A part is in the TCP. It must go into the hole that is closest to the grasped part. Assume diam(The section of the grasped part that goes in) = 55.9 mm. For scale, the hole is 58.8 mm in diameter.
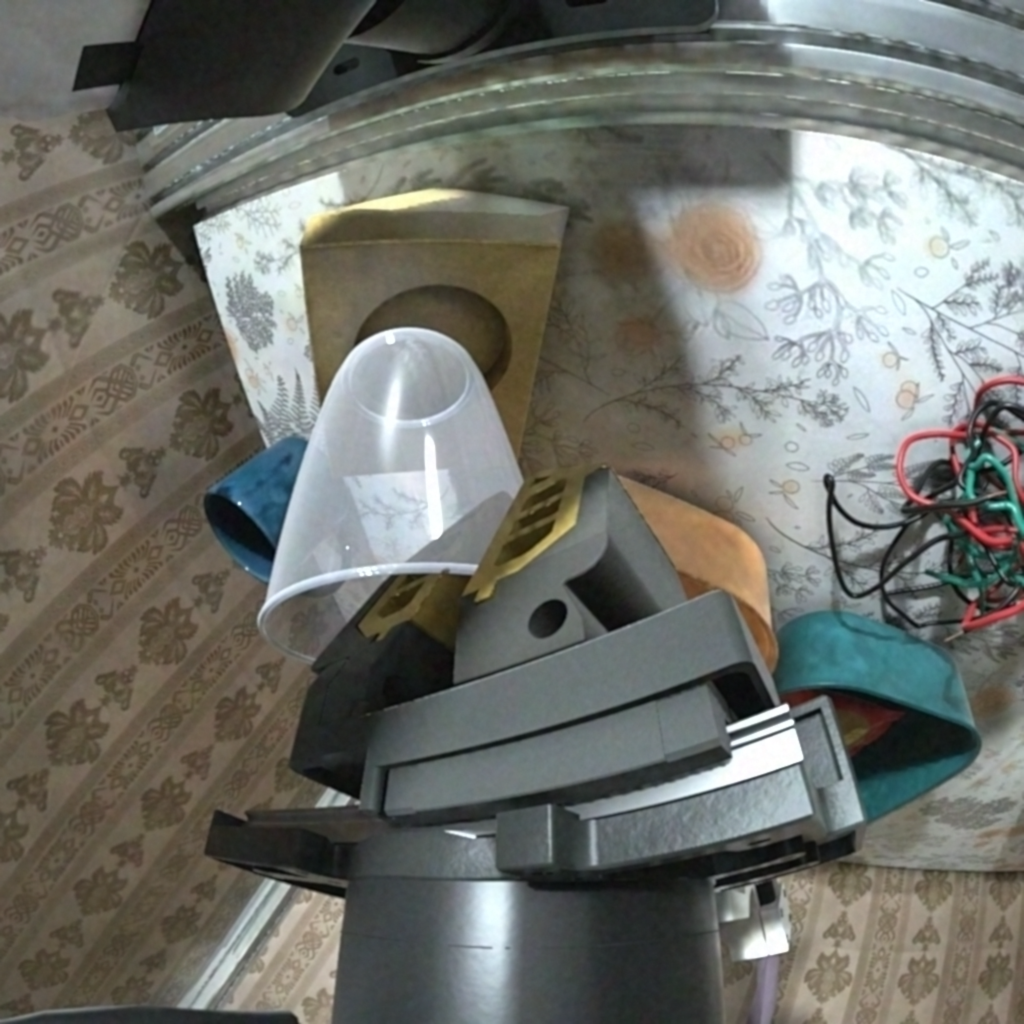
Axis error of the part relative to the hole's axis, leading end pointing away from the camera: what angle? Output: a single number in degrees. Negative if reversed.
-6
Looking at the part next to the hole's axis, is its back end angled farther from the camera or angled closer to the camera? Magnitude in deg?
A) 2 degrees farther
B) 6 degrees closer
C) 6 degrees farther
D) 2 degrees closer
C
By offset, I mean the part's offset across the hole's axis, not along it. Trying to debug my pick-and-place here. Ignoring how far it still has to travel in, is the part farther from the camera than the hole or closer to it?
Farther
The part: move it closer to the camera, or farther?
Closer
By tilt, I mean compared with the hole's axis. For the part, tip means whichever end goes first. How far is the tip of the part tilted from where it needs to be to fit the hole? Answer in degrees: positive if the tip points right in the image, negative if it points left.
+4°
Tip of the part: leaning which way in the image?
Right
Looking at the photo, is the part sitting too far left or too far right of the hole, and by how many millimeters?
Too far left, 10.1 mm
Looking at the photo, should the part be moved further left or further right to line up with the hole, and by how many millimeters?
Further right, 10.1 mm
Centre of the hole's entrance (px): (433, 356)
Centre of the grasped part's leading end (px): (408, 379)
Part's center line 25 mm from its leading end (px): (408, 430)
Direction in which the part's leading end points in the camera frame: [-0.13, -0.85, 0.52]
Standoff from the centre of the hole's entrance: 4.2 mm
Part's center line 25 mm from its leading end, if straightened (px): (412, 425)
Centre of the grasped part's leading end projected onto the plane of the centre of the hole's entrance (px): (407, 372)
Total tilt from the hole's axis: 7 degrees
